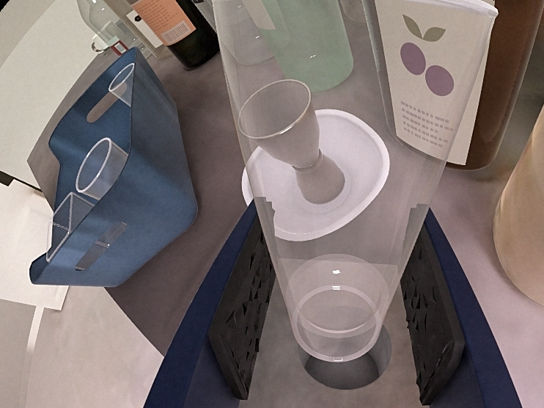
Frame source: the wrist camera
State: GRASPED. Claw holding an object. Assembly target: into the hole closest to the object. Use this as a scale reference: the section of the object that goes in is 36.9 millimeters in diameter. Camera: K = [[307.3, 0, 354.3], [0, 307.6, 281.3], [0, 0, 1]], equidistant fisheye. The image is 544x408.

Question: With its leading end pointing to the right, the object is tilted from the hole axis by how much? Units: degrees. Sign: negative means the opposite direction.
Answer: +1

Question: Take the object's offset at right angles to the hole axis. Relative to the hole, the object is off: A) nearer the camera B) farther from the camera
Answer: B

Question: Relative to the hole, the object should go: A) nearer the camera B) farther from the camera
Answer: A

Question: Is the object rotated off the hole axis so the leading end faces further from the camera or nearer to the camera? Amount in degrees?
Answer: Further, 1°

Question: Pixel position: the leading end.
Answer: [336, 322]

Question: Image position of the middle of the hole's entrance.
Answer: [345, 344]

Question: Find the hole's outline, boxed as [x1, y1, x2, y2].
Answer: [297, 306, 391, 389]

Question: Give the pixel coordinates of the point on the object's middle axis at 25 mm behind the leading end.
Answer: [338, 282]

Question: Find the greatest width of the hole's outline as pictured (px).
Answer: 94 px

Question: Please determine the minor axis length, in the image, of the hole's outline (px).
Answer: 83 px

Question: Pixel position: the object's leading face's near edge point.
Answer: [332, 363]

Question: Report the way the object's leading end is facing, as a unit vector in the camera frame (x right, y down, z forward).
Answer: [-0.07, 0.61, 0.79]

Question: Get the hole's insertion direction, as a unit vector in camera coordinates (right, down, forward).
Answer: [-0.08, 0.62, 0.78]

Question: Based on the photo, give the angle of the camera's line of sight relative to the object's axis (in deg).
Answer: 30°

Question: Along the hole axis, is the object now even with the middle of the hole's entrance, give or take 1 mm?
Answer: No

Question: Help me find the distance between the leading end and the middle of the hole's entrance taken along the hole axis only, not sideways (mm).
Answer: 13.1 mm

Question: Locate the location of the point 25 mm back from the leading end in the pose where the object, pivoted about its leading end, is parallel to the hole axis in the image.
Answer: [339, 281]

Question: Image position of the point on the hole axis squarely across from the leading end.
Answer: [346, 329]

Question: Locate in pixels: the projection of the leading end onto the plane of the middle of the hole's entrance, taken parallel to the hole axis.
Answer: [335, 338]
